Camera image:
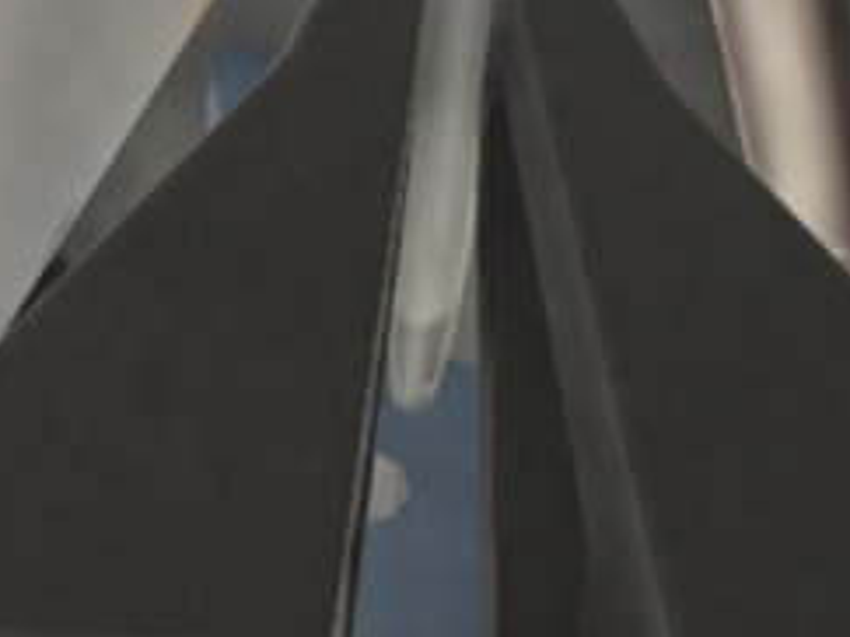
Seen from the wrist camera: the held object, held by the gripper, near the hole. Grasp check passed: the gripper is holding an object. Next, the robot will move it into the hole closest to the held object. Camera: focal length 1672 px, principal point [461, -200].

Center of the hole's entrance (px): [362, 485]
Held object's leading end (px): [412, 398]
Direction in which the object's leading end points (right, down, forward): [-0.09, 0.86, 0.50]
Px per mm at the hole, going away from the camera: 8.5
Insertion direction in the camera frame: [-0.10, 0.91, 0.39]
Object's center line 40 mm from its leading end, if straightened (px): [454, 15]
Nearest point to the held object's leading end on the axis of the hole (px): [370, 408]
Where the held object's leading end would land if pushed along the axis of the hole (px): [403, 474]
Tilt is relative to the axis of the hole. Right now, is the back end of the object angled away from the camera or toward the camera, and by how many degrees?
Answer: Toward the camera, 7.1 degrees
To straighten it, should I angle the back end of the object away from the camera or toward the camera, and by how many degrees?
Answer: Away from the camera, 7.1 degrees
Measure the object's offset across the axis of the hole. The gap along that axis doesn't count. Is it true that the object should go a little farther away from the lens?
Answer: No
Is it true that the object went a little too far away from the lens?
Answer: Yes
